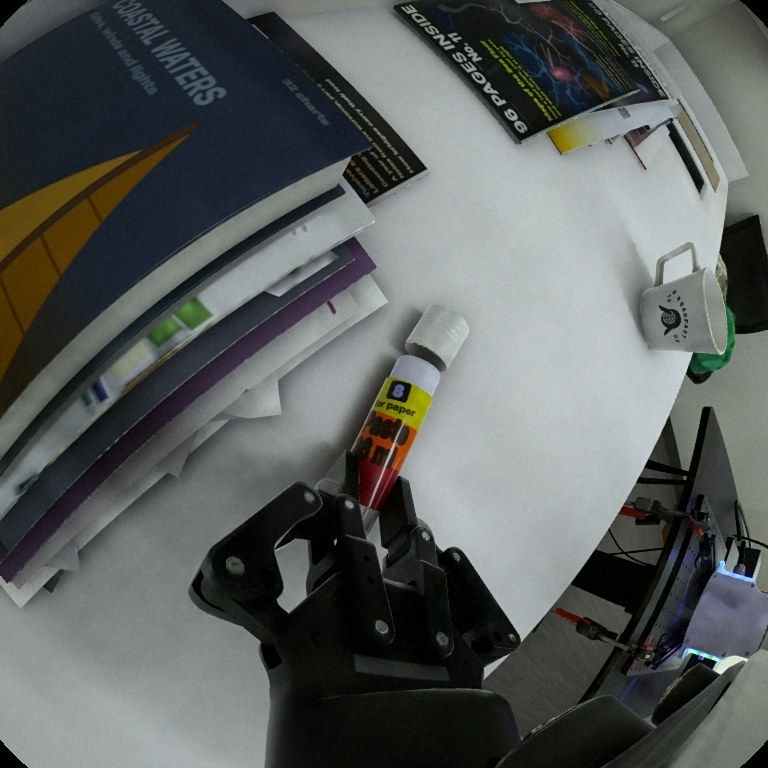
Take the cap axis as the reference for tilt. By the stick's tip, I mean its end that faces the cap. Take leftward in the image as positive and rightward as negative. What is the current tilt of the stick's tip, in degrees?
6.7°
